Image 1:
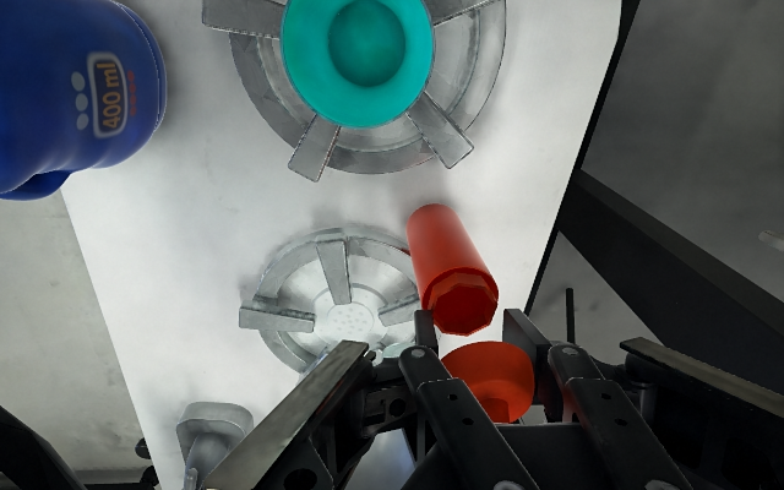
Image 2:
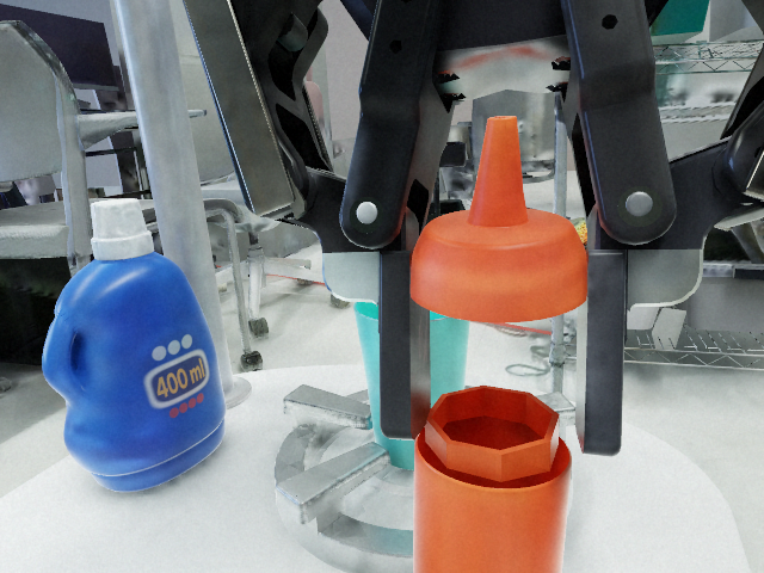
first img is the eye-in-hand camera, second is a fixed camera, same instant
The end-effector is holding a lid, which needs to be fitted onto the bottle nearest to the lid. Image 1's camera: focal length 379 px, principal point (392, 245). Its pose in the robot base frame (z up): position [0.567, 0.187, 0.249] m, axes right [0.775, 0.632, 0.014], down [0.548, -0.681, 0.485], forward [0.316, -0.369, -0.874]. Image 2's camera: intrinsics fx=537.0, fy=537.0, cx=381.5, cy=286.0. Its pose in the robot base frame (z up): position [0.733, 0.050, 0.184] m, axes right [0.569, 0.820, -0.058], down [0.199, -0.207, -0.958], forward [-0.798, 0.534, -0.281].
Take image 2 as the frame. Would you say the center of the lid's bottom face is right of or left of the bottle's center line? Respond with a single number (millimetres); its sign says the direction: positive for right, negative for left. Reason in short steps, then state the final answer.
Leading end at (496, 286), bottle at (491, 415)
Gap along the axis ≈ 31.1 mm
Pushed straight on, it lands at (495, 424)
Its miss has a component of 4.8 px right
Scale that way ≈ 4.67 px/mm
Offset = 4.8 / 4.67 = 1.0 mm
Answer: +1.0
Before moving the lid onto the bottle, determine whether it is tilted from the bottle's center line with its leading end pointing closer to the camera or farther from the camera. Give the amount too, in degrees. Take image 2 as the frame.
6 degrees farther
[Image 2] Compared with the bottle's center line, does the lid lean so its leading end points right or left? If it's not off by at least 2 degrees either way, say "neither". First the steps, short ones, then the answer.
Leading end at (496, 286)
30 mm back along its center line: (494, 131)
If it were straight, that would be at (496, 130)
The difference has a component of 1.5 px left
At about 5.64 px/mm, that's 1.5 / 5.64 = 0.3 mm
Its back end leans asin(0.3 / 30) = 1° that way, so its leading end points right
Answer: neither
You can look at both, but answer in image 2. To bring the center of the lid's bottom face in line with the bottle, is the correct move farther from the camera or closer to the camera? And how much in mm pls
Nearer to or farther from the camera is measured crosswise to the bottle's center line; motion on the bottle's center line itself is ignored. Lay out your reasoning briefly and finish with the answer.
Image 2: leading end at (496, 286), bottle at (491, 415)
Image 1: leading end at (481, 373), bottle at (463, 310)
Let g be the gap along the axis, d the offset away from image 2's camera, and s the offset to the right in image 2
s ≈ 1.0 mm
In image 2 it looks 25.2 mm out along the axis: 0.87 g + 0.5 d = 25.2
In image 1 it looks 22.8 mm out along the axis: 0.65 g - 0.74 d + 0.17 s = 22.8
Solving: g = 30.9 mm, d = -3.4 mm
Answer: 3.4 mm farther
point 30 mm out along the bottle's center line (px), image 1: (478, 364)
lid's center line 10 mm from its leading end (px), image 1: (487, 398)
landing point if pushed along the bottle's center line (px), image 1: (465, 316)
